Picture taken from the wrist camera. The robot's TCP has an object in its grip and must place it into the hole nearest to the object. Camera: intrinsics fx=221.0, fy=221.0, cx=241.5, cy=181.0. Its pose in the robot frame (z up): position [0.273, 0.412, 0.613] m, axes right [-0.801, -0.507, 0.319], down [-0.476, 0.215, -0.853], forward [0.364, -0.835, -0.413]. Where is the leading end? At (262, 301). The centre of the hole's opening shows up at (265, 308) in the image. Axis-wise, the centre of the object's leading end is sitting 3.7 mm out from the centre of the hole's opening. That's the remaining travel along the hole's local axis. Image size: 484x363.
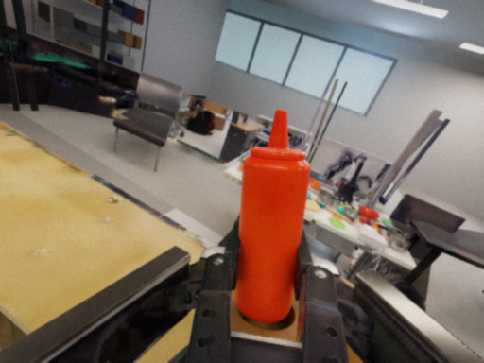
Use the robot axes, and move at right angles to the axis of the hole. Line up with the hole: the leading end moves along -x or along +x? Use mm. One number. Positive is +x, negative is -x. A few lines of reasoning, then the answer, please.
Move right ≈ 2.3 mm, along [-0.90, -0.33, 0.28]
Move farther from the camera ≈ -0.1 mm, along [0.25, -0.92, -0.29]
x: 2.3 × -0.9 + -0.1 × 0.25 = -2.1 mm
Answer: -2.1
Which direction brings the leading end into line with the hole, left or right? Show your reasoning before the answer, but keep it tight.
Leading end at (262, 301), hole at (265, 308)
Gap along the axis ≈ 3.7 mm
Pushed straight in, it lands at (261, 307)
Its miss has a component of 3.8 px left
Scale that way ≈ 1.67 px/mm
Offset = 3.8 / 1.67 = 2.3 mm
Answer: right
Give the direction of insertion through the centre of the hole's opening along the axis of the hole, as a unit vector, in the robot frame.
[-0.36, 0.19, -0.91]
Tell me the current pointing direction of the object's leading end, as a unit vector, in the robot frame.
[-0.33, 0.05, -0.94]
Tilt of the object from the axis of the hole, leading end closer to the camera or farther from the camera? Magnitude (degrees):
9° farther
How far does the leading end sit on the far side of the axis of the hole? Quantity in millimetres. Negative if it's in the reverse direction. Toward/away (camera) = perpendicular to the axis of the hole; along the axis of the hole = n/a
+0.1
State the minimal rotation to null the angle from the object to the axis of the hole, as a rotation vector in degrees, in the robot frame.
[8, 2, -3]
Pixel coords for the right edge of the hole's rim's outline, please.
(295, 314)
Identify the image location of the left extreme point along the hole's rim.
(237, 302)
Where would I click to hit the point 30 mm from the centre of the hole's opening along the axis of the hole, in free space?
(271, 260)
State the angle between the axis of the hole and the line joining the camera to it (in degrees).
56
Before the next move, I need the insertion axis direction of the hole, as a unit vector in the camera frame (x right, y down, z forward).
[-0.10, 0.99, 0.09]
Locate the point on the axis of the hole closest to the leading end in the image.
(266, 302)
